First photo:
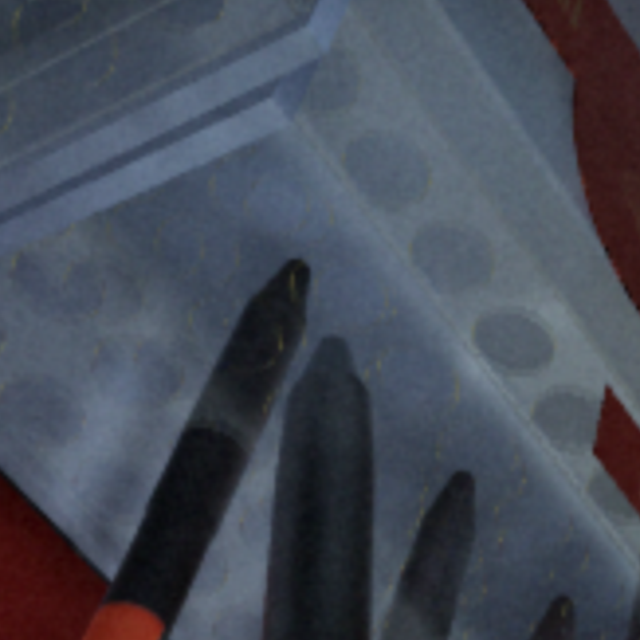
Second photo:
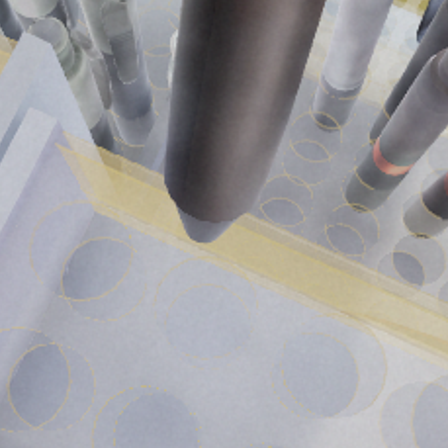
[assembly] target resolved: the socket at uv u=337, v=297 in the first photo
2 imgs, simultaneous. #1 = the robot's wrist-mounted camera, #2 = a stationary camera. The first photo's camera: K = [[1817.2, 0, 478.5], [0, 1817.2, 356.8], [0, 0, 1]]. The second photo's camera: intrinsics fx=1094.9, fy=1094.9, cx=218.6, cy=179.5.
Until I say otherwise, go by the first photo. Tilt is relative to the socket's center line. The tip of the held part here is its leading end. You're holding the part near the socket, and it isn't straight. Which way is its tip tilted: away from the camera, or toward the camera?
away
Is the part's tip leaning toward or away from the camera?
It's leaning away from the camera.
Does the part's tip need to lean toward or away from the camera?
It needs to lean toward the camera.
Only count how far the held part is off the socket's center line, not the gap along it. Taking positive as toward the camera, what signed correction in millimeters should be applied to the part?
-6.4 mm
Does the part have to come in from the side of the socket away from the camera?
No
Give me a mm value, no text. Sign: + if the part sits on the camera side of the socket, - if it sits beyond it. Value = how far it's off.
6.4
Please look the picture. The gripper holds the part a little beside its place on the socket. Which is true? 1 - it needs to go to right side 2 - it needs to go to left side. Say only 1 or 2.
2
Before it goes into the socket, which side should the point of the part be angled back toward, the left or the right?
It should be angled back toward the right.
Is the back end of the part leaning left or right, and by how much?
Right, 8.6°
